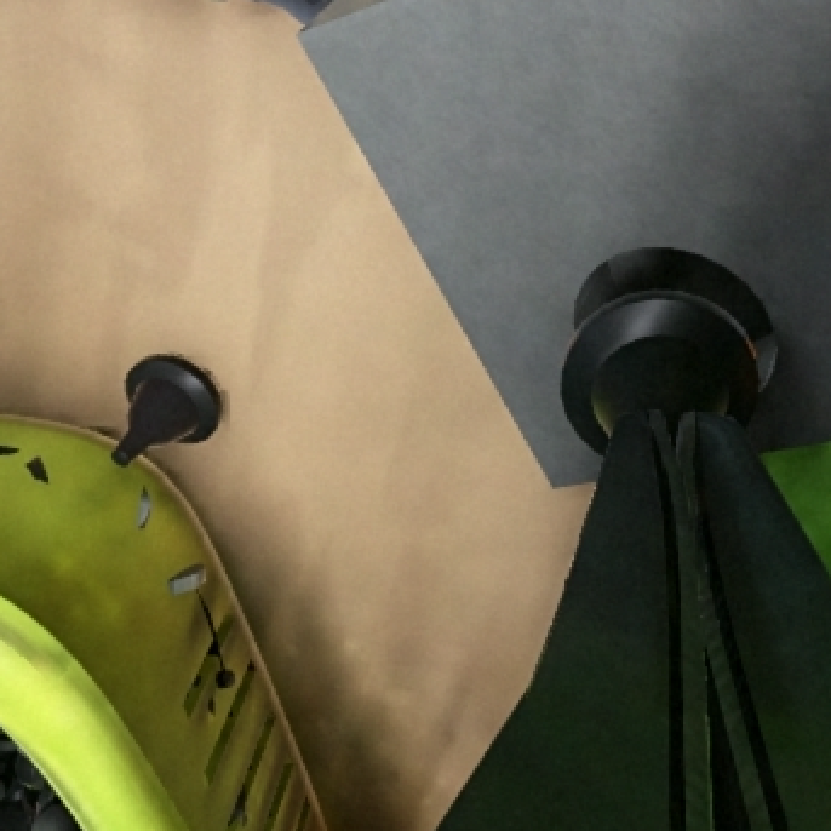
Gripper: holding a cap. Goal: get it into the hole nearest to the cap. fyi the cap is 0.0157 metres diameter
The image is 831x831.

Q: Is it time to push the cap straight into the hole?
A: Not yet. Tilt the cap's back end 13° left and 13° away from the camera, pivoting on its leading end. Then push it straight in.
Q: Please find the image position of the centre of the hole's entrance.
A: [673, 336]
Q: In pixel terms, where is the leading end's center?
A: [659, 371]
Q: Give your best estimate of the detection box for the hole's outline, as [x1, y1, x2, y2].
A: [573, 247, 776, 419]
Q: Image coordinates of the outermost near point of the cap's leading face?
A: [689, 287]
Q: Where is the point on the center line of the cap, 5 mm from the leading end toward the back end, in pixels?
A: [660, 403]
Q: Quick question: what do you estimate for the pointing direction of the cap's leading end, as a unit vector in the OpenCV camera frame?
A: [0.00, -0.45, 0.89]
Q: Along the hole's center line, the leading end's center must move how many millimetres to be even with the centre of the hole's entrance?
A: 4.6 mm
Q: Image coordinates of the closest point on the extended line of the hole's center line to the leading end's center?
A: [658, 369]
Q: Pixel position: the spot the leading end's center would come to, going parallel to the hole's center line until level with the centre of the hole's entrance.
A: [673, 338]
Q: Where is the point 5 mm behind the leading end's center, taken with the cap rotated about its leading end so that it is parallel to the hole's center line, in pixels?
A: [642, 409]
